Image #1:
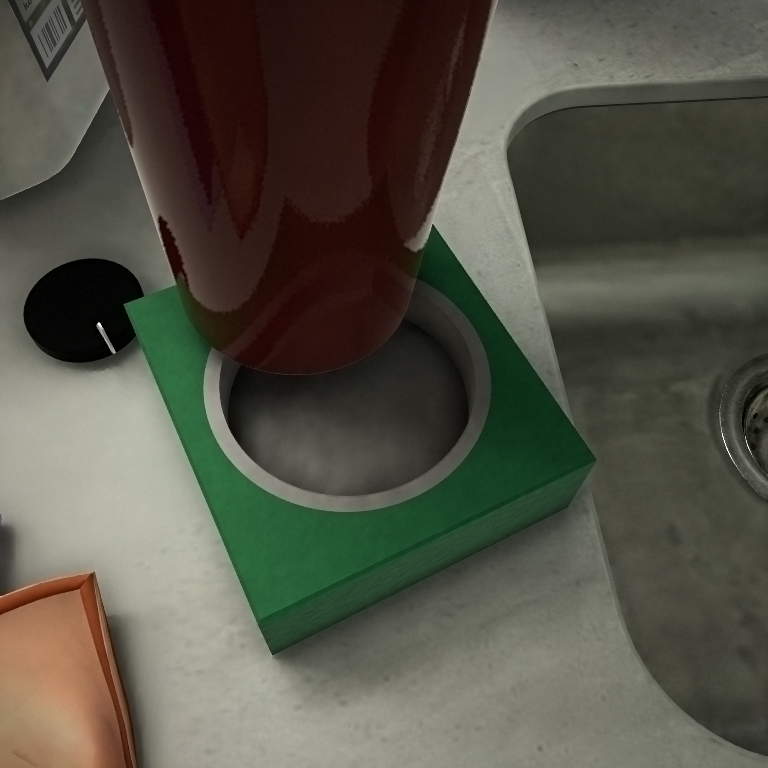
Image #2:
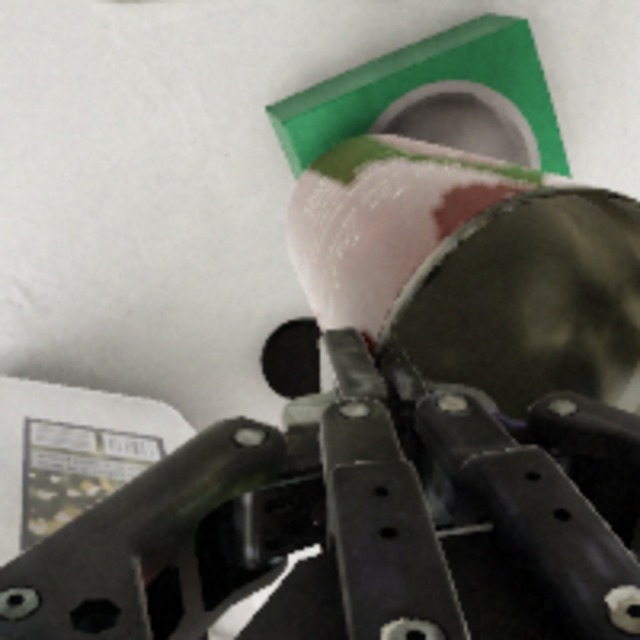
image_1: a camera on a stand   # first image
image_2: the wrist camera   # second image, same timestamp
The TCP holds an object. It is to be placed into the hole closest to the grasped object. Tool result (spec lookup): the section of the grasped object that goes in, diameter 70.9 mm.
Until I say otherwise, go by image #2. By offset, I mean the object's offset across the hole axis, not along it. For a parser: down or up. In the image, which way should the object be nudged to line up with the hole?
up
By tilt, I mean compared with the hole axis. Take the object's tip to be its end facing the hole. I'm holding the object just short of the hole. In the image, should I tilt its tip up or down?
Up
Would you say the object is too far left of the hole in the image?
Yes
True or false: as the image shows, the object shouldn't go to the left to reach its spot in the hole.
True
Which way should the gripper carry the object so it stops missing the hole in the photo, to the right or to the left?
It should carry it to the right.
